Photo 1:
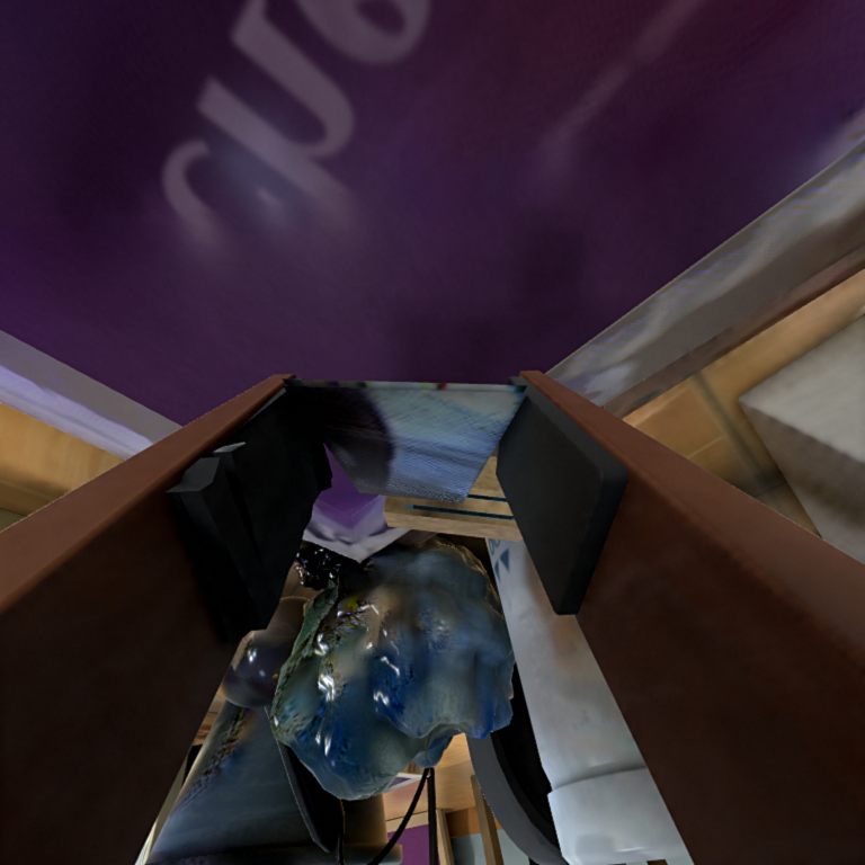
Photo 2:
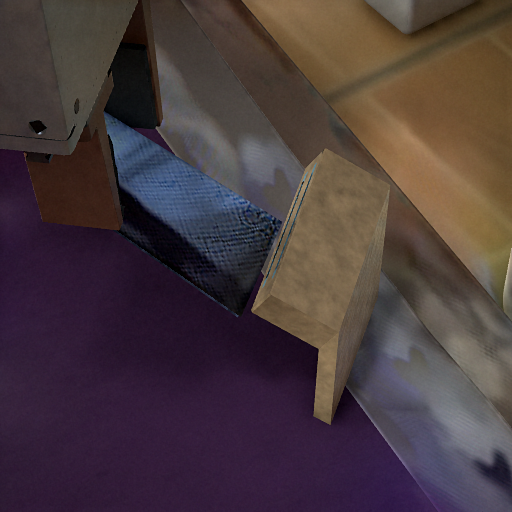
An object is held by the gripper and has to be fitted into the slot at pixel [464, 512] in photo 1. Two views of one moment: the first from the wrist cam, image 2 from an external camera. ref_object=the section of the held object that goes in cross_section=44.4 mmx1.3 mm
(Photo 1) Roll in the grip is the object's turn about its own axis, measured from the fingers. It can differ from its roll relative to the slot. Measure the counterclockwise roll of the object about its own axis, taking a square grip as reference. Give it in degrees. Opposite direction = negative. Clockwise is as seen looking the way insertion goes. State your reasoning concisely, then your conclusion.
Across its leading end, its midline runs from (360, 492) to (462, 501)
Square in the fingers, that would run from (359, 499) to (462, 495)
So it's rolled about 7° clockwise
=> -7
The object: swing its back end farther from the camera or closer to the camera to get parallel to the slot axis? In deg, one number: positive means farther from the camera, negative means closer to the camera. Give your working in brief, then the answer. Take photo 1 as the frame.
Leading end at (411, 497)
50 mm back along its center line: (409, 459)
If it were straight, that would be at (408, 443)
The difference has a component of 14.9 px closer to the camera
At about 3.25 px/mm, that's 14.9 / 3.25 = 4.6 mm
Its back end leans asin(4.6 / 50) = 5° that way, so its leading end points farther from the camera
=> 5
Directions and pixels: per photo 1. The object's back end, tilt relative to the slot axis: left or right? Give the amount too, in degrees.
2° right
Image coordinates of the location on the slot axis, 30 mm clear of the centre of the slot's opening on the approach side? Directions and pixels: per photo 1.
(476, 489)
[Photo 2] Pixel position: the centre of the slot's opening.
(294, 219)
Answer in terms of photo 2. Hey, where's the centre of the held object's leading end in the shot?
(263, 270)
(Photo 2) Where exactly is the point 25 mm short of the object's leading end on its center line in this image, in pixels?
(204, 231)
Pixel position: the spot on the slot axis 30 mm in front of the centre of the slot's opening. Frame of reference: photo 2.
(221, 178)
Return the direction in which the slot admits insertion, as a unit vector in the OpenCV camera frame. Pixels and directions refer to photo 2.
[0.86, 0.48, 0.20]
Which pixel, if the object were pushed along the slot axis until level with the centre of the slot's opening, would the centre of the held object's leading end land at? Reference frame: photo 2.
(271, 274)
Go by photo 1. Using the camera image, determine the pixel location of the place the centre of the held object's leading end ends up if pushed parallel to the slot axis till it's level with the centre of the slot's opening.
(412, 499)
